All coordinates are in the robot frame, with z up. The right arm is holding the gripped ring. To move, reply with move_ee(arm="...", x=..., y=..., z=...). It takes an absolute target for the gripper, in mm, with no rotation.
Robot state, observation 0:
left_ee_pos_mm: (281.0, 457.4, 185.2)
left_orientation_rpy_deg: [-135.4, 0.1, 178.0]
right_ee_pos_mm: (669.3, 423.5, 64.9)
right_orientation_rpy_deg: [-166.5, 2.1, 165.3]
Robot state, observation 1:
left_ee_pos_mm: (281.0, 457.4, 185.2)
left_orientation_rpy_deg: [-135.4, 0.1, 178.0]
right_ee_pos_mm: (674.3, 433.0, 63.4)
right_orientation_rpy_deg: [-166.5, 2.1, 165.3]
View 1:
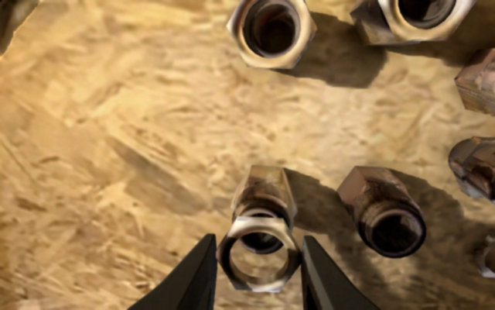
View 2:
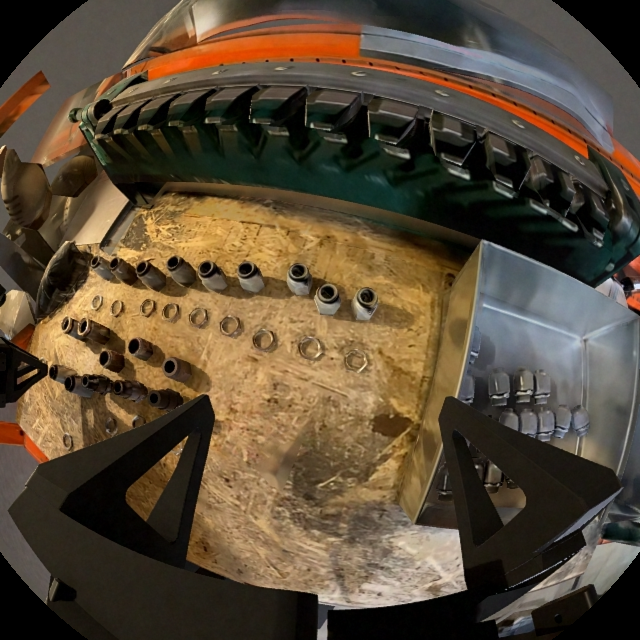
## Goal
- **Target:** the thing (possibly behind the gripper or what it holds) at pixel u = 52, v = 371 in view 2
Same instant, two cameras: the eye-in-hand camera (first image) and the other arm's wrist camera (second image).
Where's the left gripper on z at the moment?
185.2
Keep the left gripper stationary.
move_ee(arm="left", x=281.0, y=457.4, z=185.2)
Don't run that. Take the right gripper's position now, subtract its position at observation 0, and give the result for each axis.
(5.0, 9.5, -1.5)
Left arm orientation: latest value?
[-135.4, 0.1, 178.0]
